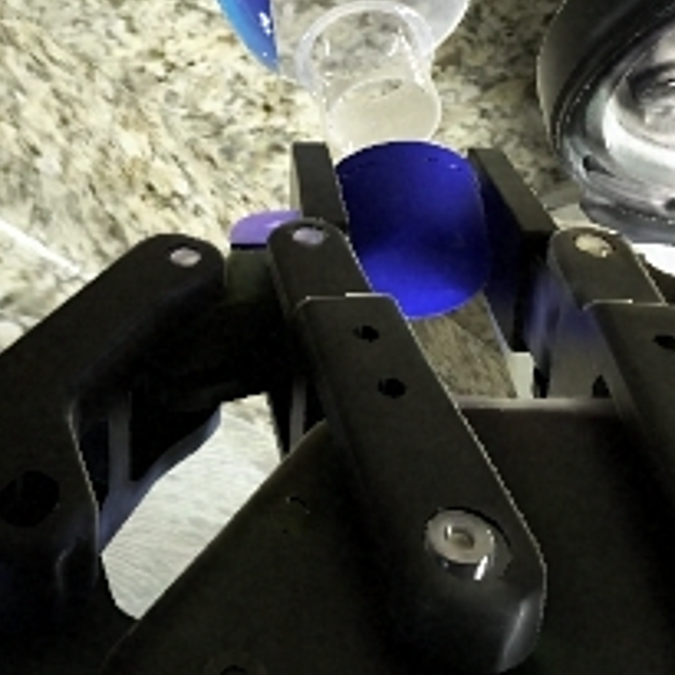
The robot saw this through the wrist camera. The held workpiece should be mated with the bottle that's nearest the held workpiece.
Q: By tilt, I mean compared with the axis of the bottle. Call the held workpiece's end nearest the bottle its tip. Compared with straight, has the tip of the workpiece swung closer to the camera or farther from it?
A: closer
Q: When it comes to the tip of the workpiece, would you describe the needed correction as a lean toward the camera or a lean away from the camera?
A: Away
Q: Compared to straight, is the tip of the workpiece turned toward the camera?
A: Yes
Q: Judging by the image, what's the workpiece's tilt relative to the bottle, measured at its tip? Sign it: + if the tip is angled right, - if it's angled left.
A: 5.6°
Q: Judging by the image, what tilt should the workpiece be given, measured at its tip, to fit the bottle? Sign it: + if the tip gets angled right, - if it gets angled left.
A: -5.6°
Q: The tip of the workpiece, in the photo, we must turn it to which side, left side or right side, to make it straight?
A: left
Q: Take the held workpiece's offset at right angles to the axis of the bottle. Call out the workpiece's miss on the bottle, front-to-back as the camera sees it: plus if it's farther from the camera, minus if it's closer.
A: +2 mm
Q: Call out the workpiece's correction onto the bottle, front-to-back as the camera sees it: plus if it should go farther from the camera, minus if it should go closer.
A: -2 mm
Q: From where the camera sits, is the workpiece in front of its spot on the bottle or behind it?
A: behind
